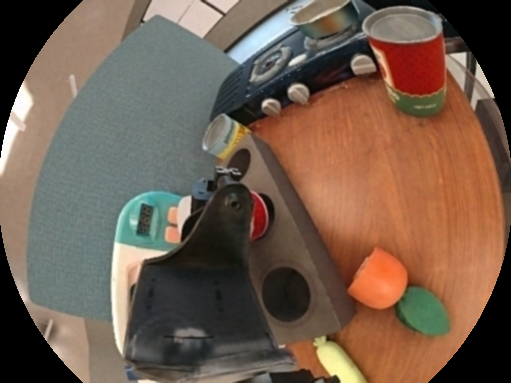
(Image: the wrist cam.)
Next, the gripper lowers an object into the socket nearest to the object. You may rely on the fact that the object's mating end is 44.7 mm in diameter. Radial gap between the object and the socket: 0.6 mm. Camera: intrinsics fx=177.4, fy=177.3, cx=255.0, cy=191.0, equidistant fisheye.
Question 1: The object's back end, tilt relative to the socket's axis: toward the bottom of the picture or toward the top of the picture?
Down
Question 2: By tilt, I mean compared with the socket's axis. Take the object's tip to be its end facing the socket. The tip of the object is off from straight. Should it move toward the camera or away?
toward
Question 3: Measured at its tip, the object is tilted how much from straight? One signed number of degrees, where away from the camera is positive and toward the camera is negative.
+8°
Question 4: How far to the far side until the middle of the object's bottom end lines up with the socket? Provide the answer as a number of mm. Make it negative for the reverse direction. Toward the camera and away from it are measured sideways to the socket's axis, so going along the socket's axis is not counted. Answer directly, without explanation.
0.1
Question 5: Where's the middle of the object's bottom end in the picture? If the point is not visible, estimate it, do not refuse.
(249, 214)
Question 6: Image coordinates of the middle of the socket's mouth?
(255, 216)
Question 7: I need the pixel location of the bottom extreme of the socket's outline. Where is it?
(249, 240)
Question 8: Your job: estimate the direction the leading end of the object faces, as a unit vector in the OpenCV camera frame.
[0.65, -0.07, 0.75]
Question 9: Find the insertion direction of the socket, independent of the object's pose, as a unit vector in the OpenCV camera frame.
[0.71, 0.28, 0.65]
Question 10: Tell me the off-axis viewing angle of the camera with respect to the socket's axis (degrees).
47
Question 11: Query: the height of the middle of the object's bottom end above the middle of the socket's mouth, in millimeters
8.4
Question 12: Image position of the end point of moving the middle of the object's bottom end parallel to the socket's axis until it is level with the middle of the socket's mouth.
(255, 216)
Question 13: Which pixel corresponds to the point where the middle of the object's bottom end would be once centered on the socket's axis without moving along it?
(249, 215)
